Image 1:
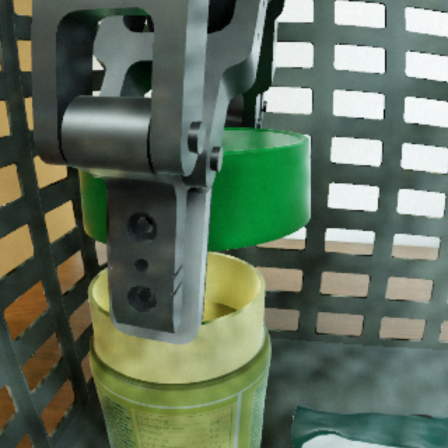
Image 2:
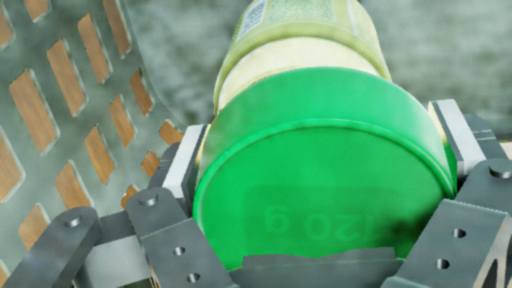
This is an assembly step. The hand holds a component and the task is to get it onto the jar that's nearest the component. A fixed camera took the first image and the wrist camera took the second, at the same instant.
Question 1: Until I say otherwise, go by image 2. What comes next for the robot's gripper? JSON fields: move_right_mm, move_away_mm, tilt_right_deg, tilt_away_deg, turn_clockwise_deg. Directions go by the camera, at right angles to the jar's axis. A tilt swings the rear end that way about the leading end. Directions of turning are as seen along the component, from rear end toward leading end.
{"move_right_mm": -5.7, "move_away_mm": 10.4, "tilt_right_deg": 0, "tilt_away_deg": -2, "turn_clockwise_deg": 0}
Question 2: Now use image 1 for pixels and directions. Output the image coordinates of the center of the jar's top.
[176, 281]
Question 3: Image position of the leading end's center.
[196, 212]
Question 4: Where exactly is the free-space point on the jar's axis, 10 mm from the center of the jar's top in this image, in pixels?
[174, 254]
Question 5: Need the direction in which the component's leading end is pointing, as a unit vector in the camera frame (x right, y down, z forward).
[0.04, 0.91, 0.42]
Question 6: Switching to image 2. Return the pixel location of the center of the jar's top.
[301, 146]
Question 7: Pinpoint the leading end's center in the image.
[320, 172]
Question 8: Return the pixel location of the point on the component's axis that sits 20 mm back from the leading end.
[321, 221]
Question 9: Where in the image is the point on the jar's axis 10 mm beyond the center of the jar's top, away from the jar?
[301, 164]
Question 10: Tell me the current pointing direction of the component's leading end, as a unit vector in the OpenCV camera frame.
[0.07, -0.59, 0.80]
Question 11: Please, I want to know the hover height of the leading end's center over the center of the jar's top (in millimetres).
27.4 mm
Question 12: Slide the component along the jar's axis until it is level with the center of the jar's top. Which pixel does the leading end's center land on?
[318, 121]
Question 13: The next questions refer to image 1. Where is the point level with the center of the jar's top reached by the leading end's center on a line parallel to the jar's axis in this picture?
[198, 292]
